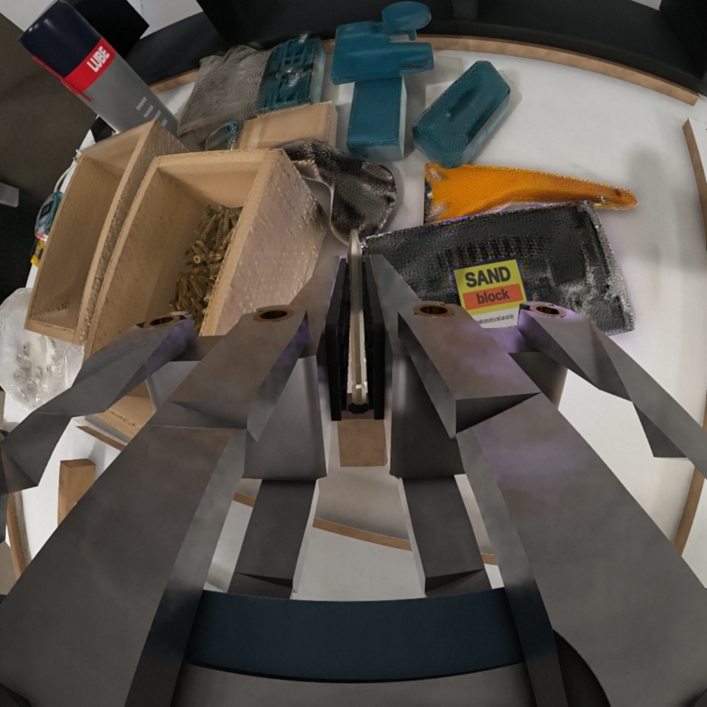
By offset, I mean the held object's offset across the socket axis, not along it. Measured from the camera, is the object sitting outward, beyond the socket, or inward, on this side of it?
Outward

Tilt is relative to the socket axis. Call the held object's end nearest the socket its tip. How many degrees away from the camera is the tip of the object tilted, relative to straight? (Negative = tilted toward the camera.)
5°
